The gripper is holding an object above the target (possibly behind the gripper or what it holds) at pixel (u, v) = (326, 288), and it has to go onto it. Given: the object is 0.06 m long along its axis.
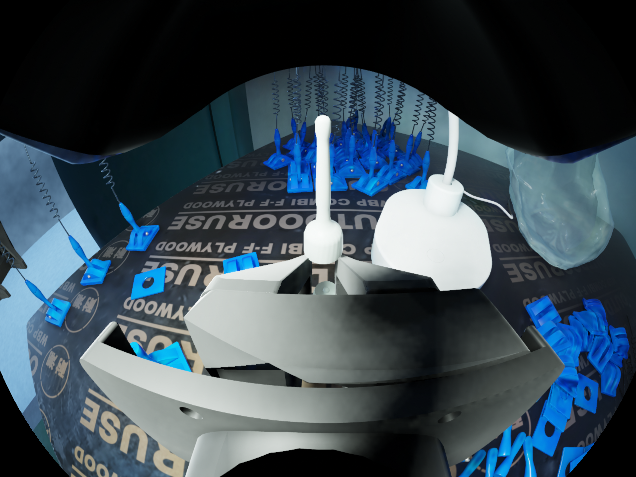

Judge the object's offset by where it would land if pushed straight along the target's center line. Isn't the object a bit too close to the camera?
Yes

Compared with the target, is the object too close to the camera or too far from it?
Too close

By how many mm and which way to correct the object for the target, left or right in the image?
1.7 mm right

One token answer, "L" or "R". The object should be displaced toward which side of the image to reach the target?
R

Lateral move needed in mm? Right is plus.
1.7 mm
